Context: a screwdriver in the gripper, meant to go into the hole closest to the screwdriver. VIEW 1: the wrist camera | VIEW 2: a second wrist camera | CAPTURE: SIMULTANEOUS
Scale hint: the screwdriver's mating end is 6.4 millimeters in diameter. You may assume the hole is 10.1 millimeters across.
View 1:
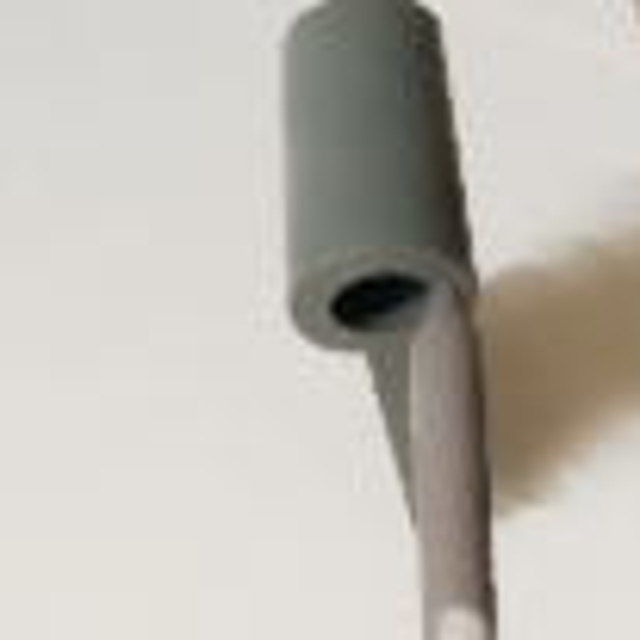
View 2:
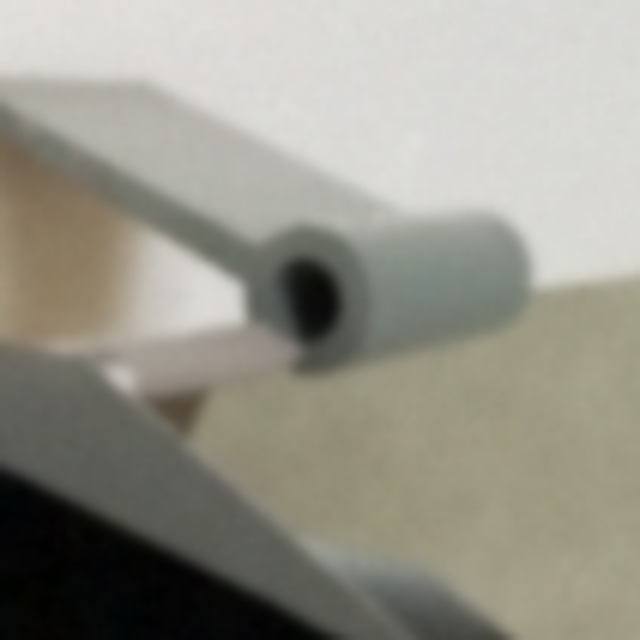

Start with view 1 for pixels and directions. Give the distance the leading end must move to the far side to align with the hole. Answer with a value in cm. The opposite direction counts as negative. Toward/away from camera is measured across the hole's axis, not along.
+0.16

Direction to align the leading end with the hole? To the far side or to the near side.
far side

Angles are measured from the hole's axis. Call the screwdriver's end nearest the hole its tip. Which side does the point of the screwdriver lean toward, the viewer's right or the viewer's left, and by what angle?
The viewer's right, 3°

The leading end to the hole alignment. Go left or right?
left
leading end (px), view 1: (445, 288)
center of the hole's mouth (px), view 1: (383, 304)
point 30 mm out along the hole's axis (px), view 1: (407, 545)
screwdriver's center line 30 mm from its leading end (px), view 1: (455, 531)
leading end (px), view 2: (296, 350)
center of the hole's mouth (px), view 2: (305, 300)
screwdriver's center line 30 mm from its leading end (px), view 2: (158, 365)
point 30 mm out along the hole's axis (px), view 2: (162, 322)
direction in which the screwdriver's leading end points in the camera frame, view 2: [0.59, 0.05, 0.81]
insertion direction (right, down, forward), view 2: [0.61, 0.00, 0.79]
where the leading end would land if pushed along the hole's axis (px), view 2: (296, 350)
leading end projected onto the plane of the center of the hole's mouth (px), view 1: (444, 287)
